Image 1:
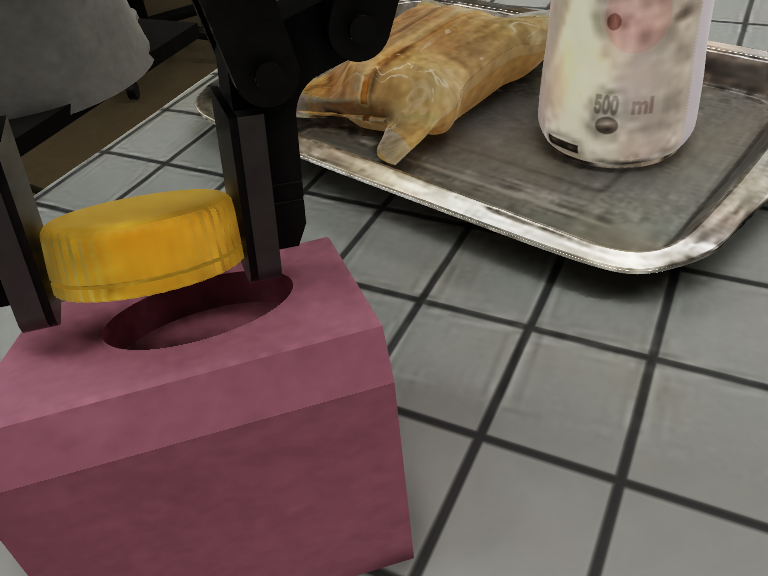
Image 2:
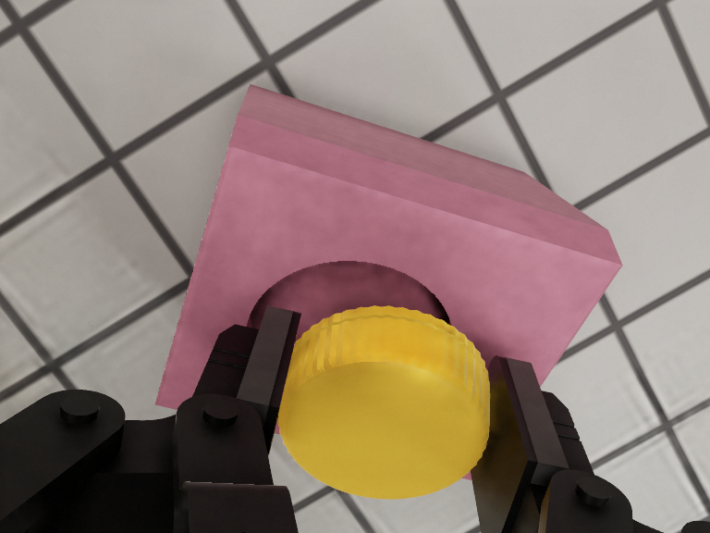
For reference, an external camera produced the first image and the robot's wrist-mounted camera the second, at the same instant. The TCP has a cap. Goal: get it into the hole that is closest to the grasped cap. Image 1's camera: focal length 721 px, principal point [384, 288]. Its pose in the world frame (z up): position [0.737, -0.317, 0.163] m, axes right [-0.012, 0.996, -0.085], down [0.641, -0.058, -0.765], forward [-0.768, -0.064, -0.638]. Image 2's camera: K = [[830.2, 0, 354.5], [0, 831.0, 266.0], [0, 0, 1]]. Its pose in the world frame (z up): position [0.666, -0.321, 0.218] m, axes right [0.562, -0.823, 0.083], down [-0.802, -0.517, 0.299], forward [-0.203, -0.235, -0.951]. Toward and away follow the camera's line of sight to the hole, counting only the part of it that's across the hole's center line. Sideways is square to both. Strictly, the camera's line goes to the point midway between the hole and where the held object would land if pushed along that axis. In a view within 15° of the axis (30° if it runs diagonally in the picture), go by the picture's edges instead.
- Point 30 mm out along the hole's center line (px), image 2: [346, 459]
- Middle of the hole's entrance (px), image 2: [349, 344]
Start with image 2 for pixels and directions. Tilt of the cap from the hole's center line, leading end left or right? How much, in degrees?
Right, 4.1 degrees
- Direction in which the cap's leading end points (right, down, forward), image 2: [0.08, -0.61, 0.79]
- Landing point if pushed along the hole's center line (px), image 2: [385, 345]
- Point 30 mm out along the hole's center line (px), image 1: [159, 174]
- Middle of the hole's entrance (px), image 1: [199, 305]
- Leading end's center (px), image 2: [385, 383]
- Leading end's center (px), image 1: [152, 271]
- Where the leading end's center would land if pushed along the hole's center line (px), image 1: [167, 317]
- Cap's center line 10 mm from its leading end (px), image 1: [141, 225]
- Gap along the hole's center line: 11 mm
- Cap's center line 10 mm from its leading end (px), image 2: [383, 421]
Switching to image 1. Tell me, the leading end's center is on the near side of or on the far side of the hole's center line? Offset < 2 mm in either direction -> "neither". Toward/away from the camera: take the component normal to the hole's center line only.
neither
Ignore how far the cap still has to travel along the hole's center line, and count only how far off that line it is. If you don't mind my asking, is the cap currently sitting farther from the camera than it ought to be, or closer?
closer
